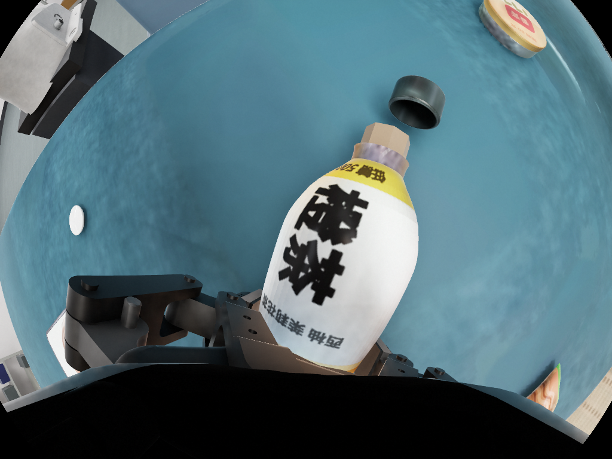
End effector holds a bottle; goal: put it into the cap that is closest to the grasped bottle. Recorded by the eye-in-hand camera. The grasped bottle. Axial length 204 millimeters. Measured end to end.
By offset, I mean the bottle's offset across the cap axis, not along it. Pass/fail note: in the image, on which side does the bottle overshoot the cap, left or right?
Left

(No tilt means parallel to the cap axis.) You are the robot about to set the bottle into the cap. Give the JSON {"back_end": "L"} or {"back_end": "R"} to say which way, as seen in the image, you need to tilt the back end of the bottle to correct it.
{"back_end": "L"}

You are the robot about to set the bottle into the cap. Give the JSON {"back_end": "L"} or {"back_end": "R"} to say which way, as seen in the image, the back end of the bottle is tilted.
{"back_end": "R"}

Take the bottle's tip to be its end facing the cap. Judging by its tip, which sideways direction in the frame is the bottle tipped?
Left
